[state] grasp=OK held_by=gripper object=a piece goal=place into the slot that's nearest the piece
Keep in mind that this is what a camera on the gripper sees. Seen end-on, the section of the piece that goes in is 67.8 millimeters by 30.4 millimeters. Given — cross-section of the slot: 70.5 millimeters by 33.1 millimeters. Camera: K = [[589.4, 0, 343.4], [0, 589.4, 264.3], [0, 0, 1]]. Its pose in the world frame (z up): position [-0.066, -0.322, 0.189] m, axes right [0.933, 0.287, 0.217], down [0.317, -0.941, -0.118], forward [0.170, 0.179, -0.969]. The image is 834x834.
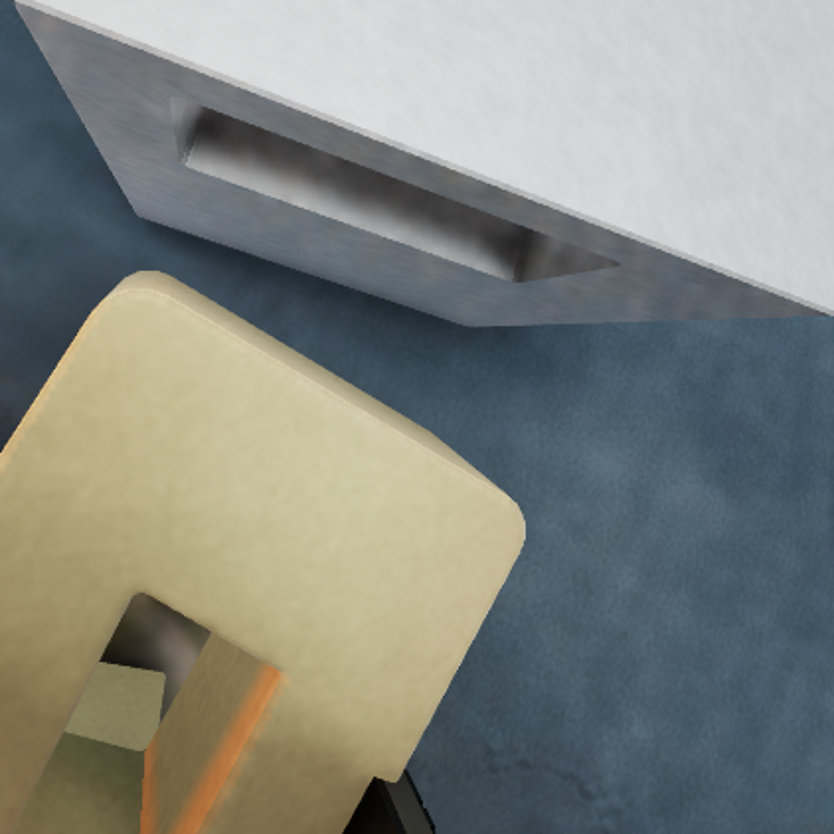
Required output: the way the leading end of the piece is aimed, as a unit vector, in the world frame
[0.25, 0.96, 0.12]

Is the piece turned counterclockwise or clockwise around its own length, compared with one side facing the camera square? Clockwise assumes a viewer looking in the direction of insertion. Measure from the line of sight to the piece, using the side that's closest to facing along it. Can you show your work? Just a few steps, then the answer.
Across its leading end, its midline runs from (153, 268) to (482, 470)
Square to the camera, that would run from (166, 270) to (508, 493)
So it's rolled about 20° clockwise
Answer: clockwise

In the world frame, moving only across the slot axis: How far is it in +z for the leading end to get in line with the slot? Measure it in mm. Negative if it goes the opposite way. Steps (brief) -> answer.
Move right ≈ -0.3 mm, along [0.98, 0.00, 0.21]
Move away from the camera ≈ 4.6 mm, along [0.21, 0.00, -0.98]
z: -0.3 × 0.21 + 4.6 × -0.98 = -4.6 mm
Answer: -4.6

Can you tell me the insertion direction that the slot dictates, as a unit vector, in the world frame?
[0.00, 1.00, 0.00]

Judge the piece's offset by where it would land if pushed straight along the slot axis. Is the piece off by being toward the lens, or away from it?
Toward the lens, 4.6 mm.

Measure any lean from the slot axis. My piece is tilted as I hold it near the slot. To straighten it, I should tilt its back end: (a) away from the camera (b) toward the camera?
b

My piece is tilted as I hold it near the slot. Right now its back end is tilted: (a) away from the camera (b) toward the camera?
a

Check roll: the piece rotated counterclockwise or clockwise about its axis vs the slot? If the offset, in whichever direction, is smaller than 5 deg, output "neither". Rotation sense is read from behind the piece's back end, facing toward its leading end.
clockwise

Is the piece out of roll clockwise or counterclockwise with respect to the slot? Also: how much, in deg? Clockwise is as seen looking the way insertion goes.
clockwise, 7 deg

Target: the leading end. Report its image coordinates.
(332, 378)

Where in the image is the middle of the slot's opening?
(381, 209)

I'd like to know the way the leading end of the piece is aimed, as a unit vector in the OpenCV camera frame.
[0.54, -0.84, 0.09]

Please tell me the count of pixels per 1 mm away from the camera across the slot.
1.7

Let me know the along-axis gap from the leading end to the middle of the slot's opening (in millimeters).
29.0 mm

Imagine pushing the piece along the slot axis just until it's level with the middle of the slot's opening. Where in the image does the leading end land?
(385, 202)
